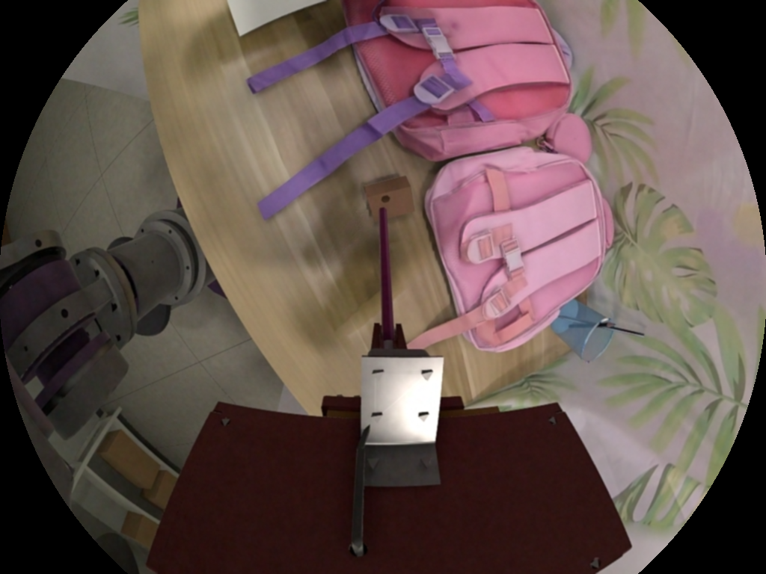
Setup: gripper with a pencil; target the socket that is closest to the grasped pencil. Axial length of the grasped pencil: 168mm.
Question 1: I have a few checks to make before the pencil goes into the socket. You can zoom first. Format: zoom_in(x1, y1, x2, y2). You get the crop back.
zoom_in(330, 140, 430, 240)
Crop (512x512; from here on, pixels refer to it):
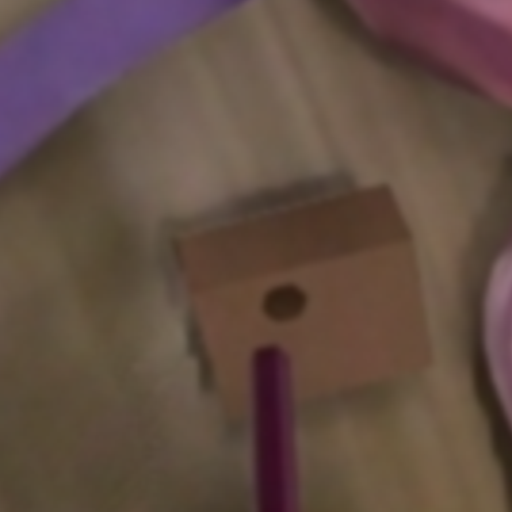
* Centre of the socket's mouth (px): [284, 303]
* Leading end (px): [269, 359]
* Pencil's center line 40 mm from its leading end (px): [275, 486]
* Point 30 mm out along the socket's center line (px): [310, 390]
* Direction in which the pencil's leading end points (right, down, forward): [-0.03, -0.77, 0.63]
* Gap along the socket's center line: 24.8 mm
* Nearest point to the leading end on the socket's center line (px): [305, 374]
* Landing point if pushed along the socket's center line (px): [250, 288]

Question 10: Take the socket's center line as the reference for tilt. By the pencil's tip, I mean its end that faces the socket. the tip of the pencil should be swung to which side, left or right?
left

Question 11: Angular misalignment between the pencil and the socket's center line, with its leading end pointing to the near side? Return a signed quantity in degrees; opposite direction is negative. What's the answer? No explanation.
-6

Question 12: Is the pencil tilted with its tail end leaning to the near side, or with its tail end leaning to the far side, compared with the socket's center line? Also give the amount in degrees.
Near side, 6°

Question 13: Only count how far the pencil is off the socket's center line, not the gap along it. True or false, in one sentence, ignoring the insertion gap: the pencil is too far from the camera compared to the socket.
False, it is not too far from the camera.

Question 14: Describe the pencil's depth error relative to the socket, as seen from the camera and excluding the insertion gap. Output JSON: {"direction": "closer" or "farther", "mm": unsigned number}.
{"direction": "closer", "mm": 6.2}
